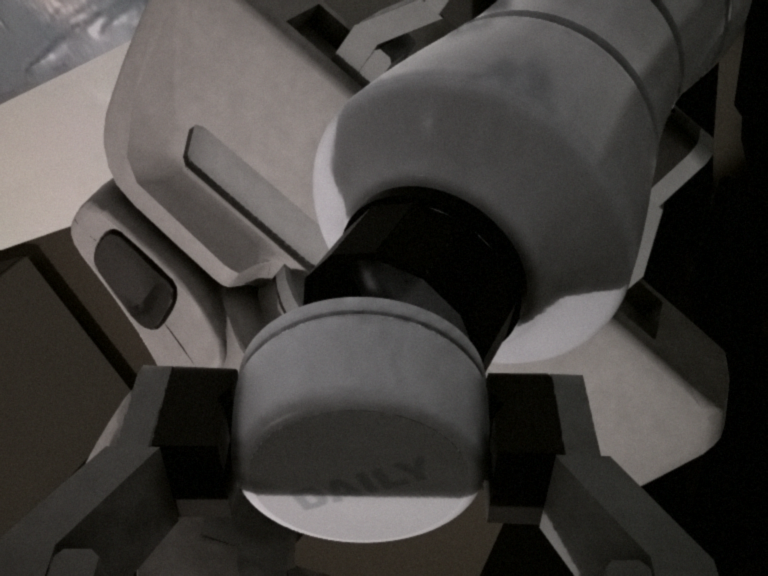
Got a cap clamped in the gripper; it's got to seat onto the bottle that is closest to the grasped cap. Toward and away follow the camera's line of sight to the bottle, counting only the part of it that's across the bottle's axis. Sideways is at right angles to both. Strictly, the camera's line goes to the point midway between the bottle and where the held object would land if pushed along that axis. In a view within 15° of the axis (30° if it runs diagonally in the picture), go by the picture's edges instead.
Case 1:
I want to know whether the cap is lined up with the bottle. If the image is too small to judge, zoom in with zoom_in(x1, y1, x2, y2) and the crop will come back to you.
zoom_in(150, 60, 560, 470)
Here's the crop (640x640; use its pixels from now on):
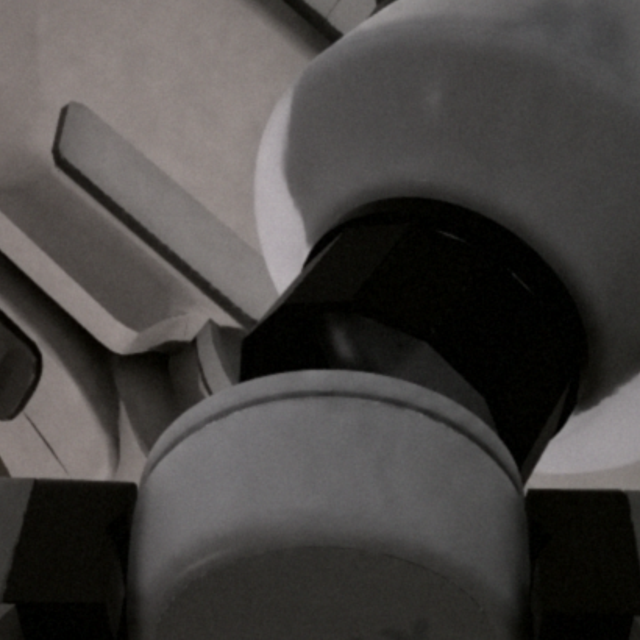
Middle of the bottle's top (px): (373, 429)
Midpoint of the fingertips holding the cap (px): (332, 515)
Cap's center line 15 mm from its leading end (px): (327, 623)
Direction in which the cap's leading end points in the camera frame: [0.01, -0.68, 0.74]
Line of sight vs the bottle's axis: 50°
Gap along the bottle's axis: 10.0 mm
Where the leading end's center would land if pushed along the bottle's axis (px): (374, 445)
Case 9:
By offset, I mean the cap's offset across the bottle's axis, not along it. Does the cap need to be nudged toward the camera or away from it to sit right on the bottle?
Toward it
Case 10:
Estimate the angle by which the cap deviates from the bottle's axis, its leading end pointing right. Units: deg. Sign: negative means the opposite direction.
-24
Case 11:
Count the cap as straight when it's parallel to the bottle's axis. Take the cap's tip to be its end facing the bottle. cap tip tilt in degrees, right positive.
-24
